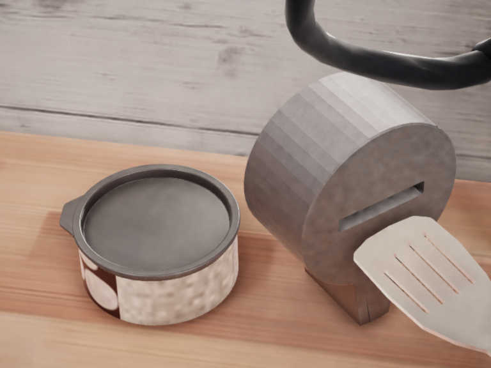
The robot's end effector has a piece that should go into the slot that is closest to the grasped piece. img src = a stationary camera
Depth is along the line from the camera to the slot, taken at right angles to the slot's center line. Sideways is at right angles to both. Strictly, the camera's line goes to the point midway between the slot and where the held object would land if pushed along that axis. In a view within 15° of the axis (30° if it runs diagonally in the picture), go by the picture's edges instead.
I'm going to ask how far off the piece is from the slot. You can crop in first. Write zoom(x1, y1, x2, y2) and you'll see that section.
zoom(211, 88, 491, 368)
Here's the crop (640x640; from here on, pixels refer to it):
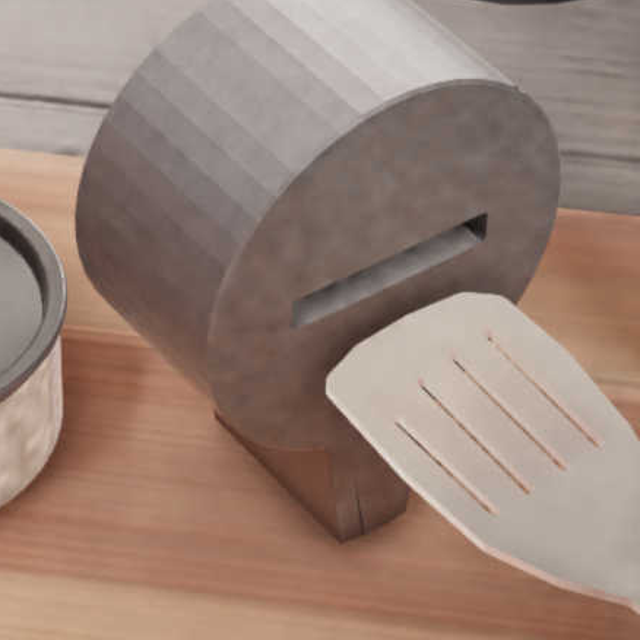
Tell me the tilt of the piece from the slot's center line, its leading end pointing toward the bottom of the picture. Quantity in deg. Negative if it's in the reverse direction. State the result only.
-2
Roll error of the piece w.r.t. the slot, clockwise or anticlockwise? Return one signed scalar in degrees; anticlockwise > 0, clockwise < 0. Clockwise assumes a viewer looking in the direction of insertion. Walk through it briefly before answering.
Across its leading end, its midline runs from [335, 359] to [453, 291]
Matched to the slot, that would run from [336, 353] to [453, 297]
So it's rolled about 6° anticlockwise
Answer: +6
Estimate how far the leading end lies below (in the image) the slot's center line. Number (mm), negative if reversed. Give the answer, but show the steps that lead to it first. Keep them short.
Leading end at [395, 325], slot at [390, 271]
Gap along the axis ≈ 4.9 mm
Pushed straight in, it lands at [376, 308]
Its miss has a component of 36.6 px toward the bottom of the picture
Scale that way ≈ 6.21 px/mm
Offset = 36.6 / 6.21 = 5.9 mm
Answer: +5.9
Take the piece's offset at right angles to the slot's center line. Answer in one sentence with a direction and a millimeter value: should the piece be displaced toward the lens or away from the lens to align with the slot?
It should be displaced 4.2 mm toward the lens.
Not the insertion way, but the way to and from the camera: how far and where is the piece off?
4.2 mm too far from the camera
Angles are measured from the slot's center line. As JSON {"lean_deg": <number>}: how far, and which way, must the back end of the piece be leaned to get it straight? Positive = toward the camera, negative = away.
{"lean_deg": 3}
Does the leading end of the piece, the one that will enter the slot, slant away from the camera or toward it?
toward
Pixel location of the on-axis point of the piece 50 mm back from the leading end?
[595, 521]
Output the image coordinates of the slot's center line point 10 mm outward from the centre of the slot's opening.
[428, 305]
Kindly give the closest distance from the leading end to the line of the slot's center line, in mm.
7.2 mm
